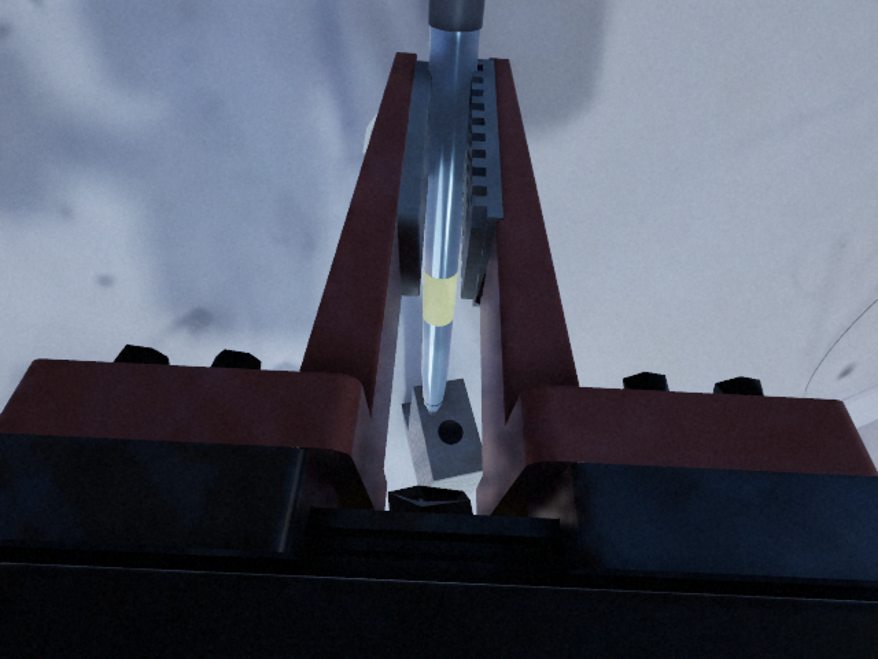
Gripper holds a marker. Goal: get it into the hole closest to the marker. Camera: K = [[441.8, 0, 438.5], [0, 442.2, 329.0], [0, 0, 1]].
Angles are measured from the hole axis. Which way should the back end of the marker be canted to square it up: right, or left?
It should be canted right.

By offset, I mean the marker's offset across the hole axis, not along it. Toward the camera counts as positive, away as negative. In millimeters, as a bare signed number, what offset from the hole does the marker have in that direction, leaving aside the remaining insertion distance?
-1

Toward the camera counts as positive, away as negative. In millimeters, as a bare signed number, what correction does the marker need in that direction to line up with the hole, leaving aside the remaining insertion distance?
1

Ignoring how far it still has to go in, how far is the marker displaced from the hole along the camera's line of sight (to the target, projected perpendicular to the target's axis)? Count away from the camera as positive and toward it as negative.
+1 mm

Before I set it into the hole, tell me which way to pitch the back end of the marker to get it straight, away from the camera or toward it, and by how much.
Toward the camera by 9.8°

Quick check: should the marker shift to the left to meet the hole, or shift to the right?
It should shift to the right.

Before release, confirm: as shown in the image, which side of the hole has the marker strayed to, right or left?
Left

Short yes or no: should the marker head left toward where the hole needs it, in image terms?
No
